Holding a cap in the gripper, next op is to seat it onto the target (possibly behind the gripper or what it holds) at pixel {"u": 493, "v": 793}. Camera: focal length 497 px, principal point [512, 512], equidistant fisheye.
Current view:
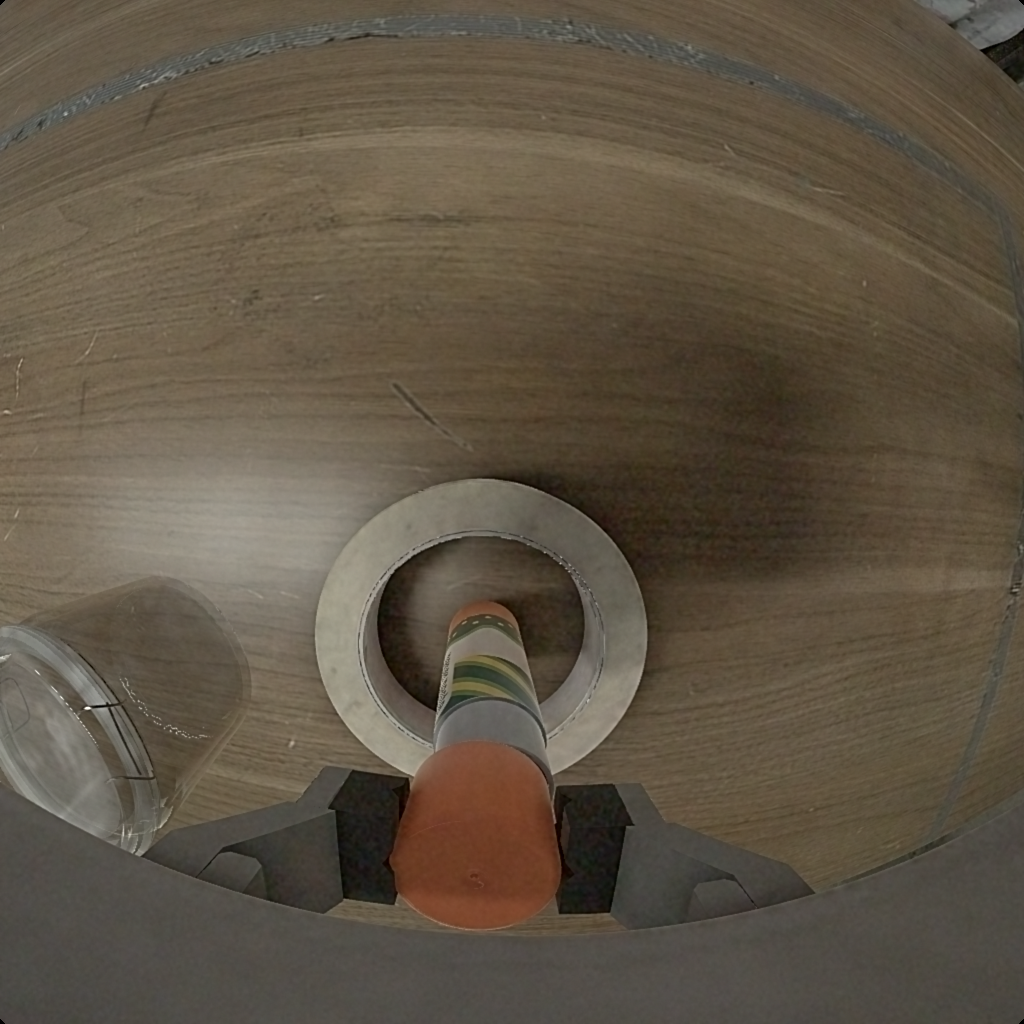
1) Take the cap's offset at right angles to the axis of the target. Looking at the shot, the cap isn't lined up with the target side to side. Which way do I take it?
Right
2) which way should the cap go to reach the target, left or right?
right
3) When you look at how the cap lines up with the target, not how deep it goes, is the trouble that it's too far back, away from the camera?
No
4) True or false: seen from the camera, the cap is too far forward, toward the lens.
True
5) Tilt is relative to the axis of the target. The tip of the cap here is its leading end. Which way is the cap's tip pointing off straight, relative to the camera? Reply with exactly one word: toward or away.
away
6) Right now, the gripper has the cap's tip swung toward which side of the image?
Right
